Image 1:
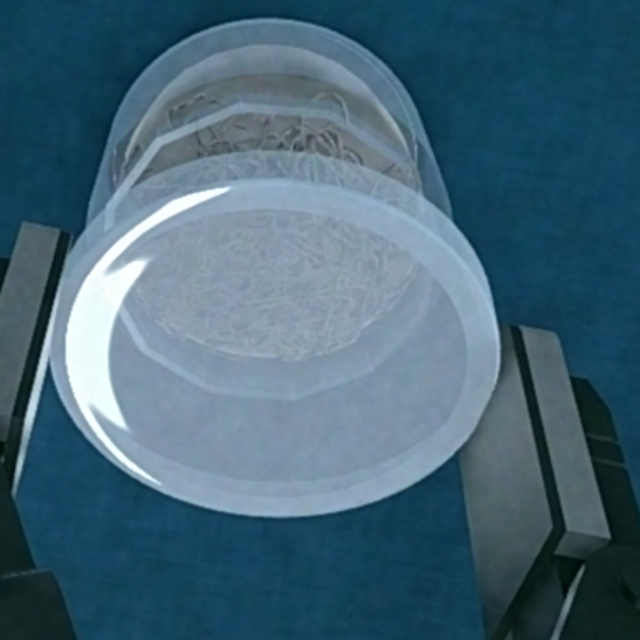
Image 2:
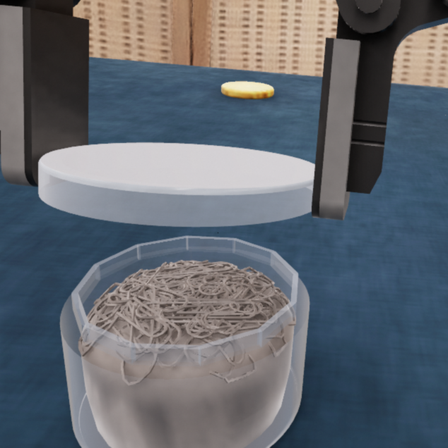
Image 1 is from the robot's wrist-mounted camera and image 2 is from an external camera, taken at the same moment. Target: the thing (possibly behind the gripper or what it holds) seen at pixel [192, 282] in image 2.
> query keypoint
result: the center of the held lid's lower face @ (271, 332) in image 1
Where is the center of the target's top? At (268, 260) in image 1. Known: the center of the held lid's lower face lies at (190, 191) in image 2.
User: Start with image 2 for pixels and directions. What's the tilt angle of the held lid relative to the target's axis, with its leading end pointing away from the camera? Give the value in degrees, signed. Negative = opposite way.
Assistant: -9
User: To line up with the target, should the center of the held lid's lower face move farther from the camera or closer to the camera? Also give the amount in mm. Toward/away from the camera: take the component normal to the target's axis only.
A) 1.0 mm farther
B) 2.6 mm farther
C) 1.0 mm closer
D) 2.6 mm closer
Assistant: B
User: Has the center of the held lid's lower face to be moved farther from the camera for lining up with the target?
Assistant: yes
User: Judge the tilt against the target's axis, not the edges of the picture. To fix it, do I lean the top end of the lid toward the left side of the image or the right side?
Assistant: Left side
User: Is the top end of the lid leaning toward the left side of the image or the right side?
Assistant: Right side
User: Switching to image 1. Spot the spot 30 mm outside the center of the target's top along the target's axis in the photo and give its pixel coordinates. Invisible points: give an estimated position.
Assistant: (271, 366)
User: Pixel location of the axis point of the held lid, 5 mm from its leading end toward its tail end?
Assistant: (270, 356)
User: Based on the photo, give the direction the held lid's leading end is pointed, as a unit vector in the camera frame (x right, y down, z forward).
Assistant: [0.08, -0.56, 0.82]
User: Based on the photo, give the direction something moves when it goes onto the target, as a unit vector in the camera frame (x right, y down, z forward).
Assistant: [0.06, -0.42, 0.91]
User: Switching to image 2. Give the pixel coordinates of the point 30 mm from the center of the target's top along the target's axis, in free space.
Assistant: (191, 169)
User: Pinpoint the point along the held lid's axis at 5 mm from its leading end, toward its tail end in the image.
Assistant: (191, 169)
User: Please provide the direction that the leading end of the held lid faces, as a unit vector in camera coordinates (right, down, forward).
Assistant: [-0.09, 0.98, 0.17]
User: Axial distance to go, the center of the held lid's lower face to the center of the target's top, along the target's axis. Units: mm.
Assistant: 25.6 mm
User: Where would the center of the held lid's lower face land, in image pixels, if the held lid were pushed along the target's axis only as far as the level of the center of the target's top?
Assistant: (191, 288)
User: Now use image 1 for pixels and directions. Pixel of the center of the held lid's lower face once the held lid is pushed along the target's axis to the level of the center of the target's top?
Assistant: (268, 245)
